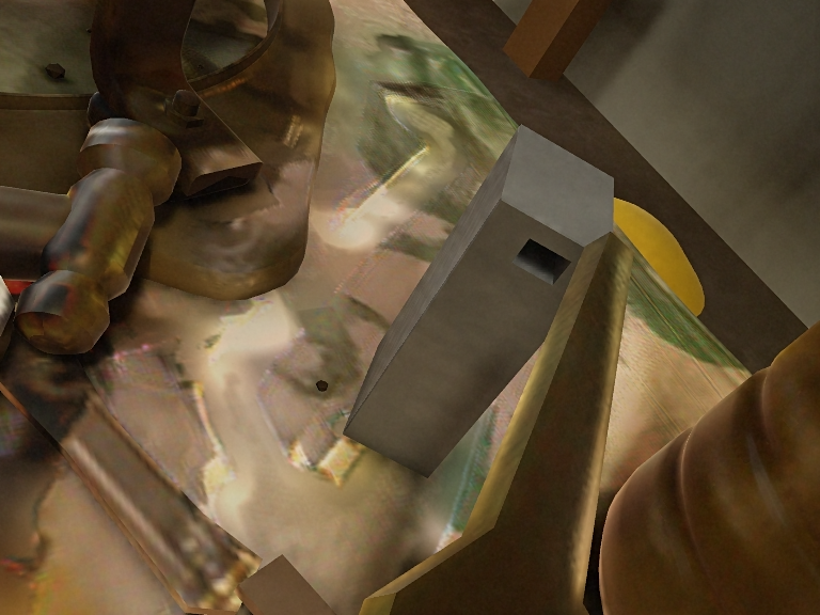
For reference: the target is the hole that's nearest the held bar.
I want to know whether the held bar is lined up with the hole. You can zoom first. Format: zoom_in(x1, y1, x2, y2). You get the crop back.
zoom_in(400, 30, 810, 440)
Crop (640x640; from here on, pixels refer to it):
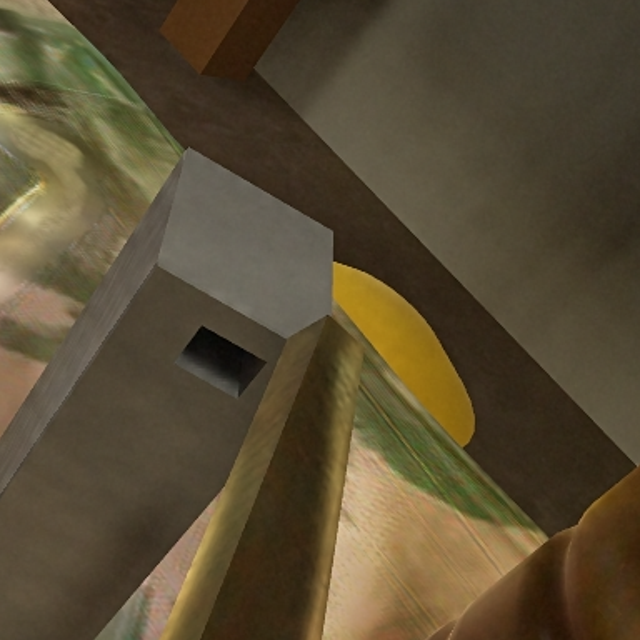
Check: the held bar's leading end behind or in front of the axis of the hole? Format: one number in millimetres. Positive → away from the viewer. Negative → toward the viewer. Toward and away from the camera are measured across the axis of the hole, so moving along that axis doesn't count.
-12.6
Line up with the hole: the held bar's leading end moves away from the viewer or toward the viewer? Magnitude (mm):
12.6 mm away
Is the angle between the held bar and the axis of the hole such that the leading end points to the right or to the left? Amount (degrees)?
8° right
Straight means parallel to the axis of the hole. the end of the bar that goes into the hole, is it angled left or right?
right
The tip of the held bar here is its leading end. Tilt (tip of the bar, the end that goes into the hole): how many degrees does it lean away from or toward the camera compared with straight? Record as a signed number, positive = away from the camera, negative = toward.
-8°
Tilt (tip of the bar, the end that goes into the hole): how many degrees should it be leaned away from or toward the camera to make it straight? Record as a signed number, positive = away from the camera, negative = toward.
8°
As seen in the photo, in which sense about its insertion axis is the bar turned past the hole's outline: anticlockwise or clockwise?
clockwise
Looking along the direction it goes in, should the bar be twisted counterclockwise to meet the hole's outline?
Yes.
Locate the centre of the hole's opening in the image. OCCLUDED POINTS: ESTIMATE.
[219, 362]
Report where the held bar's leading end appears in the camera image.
[326, 341]
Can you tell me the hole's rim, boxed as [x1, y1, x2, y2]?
[173, 325, 267, 399]
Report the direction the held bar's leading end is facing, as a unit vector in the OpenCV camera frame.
[0.34, -0.66, 0.67]
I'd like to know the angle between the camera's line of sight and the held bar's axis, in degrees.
39
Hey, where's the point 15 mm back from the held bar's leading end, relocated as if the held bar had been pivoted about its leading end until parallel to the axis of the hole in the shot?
[324, 440]
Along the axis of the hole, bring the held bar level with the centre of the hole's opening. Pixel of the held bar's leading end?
[327, 261]
